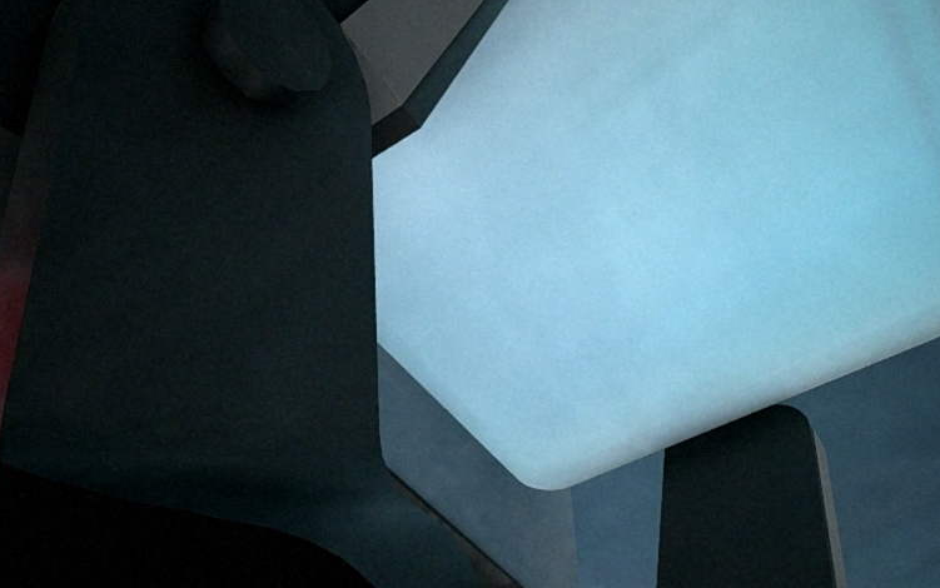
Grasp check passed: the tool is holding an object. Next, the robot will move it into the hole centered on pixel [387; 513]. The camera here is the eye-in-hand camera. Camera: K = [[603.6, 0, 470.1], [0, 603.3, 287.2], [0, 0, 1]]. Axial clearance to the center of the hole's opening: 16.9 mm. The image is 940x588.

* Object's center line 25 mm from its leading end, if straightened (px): [545, 293]
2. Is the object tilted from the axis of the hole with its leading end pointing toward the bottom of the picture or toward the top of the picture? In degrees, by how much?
0°
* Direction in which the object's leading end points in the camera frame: [-0.80, 0.48, 0.37]
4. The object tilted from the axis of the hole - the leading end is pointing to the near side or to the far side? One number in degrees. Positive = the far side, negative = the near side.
0
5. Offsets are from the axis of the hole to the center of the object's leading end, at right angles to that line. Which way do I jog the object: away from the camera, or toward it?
away
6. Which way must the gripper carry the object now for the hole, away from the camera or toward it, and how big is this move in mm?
Away from the camera, 2.1 mm.
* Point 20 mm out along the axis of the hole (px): [485, 469]
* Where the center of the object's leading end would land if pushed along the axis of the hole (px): [333, 412]
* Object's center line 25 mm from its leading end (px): [545, 293]
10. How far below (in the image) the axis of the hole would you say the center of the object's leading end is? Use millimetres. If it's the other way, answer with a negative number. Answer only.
-18.8
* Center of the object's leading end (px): [410, 368]
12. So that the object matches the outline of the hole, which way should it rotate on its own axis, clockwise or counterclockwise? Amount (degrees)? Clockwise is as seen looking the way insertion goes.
Clockwise, 1°
